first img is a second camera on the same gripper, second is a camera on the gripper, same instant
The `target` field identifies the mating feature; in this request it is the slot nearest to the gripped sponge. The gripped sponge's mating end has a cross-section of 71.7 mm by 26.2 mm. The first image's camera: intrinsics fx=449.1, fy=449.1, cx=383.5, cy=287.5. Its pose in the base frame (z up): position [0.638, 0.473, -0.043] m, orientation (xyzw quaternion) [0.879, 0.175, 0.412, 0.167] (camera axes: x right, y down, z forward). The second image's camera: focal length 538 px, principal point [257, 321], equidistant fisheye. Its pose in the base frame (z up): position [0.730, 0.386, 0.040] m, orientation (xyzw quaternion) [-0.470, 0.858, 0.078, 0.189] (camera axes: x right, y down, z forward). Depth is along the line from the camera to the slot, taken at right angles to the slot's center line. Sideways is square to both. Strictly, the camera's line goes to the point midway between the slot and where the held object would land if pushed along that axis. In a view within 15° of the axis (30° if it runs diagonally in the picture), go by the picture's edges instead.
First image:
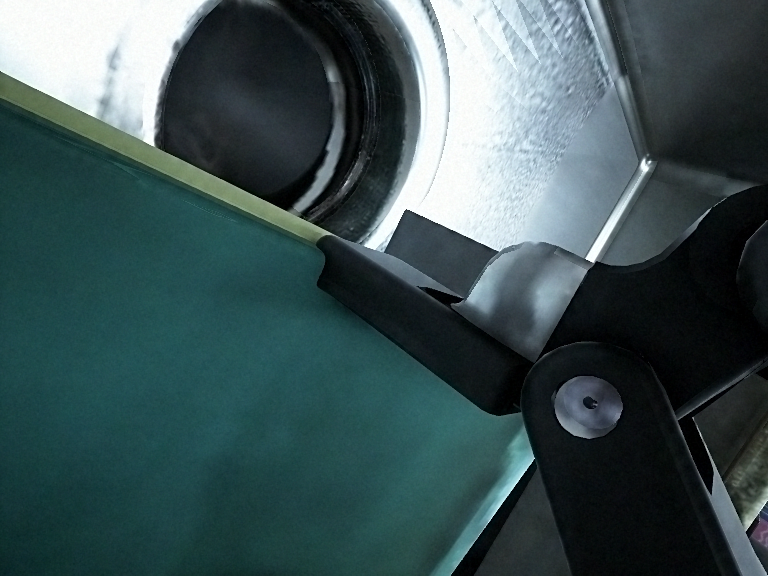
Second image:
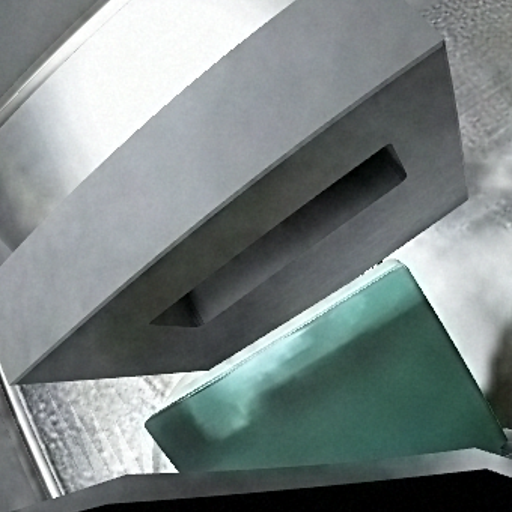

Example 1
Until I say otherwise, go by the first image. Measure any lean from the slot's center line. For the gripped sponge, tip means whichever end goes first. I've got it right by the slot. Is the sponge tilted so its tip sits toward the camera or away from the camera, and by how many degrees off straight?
Tip toward the camera, 10°
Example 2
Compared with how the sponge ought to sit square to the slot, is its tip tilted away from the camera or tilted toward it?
Toward it
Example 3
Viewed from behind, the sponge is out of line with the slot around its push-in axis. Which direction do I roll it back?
Counterclockwise
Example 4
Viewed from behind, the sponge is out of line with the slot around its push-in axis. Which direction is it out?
Clockwise
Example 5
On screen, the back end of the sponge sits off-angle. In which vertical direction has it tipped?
Up
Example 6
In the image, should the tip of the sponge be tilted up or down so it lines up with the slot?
up
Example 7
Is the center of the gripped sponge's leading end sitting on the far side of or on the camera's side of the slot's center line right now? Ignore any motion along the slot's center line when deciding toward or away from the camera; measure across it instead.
camera's side
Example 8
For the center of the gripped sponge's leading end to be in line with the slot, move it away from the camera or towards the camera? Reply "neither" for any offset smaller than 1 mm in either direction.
away
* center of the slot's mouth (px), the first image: [477, 476]
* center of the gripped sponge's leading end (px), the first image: [483, 457]
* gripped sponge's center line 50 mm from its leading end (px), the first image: [330, 424]
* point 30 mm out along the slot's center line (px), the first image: [427, 494]
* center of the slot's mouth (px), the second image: [281, 247]
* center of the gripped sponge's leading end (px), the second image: [270, 336]
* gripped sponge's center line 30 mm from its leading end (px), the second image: [336, 434]
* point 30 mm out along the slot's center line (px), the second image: [345, 350]
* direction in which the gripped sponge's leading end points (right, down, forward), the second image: [-0.56, -0.82, -0.08]
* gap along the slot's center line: 18 mm
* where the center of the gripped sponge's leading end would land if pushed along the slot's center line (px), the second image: [234, 275]
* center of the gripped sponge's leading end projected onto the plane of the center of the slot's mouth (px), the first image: [508, 450]
